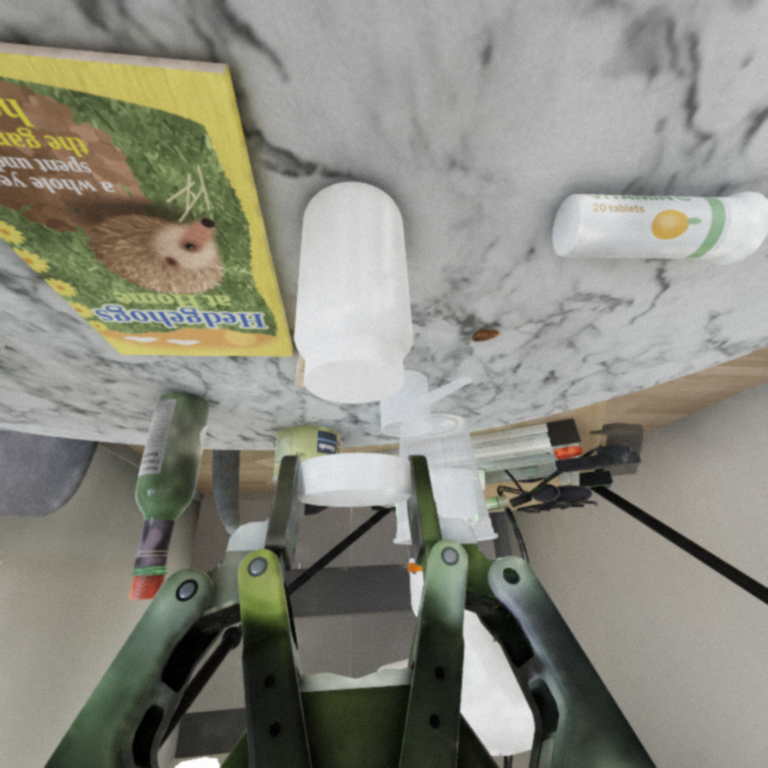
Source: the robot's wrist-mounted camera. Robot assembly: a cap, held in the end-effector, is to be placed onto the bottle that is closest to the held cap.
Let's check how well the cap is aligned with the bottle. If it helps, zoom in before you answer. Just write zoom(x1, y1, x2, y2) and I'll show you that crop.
zoom(280, 320, 480, 520)
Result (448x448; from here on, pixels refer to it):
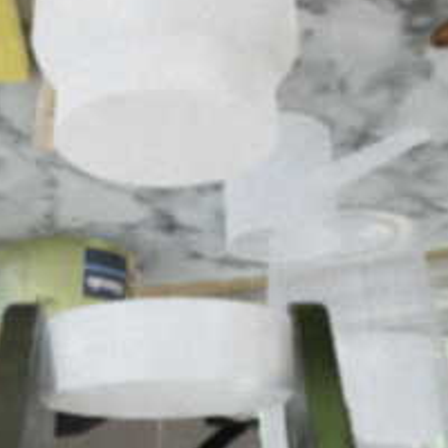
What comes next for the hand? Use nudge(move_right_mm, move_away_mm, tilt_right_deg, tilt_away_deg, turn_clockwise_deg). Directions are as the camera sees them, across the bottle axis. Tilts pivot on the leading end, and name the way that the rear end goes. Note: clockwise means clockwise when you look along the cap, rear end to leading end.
nudge(-0.2, -16.6, 0, -1, 0)
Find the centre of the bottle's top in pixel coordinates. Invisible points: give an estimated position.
[167, 143]
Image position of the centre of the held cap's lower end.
[169, 329]
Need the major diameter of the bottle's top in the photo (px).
225
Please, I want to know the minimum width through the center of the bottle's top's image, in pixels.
100
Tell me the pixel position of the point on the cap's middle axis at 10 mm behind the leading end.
[169, 384]
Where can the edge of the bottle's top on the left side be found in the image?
[54, 144]
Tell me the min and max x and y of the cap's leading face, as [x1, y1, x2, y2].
[40, 297, 296, 354]
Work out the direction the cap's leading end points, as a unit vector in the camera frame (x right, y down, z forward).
[-0.03, -0.91, 0.42]
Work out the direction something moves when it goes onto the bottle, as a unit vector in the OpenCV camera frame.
[-0.04, -0.90, 0.44]
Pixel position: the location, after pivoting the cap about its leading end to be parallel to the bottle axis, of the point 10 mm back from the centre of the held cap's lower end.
[170, 384]
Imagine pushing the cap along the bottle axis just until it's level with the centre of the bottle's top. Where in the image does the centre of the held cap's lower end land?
[168, 179]
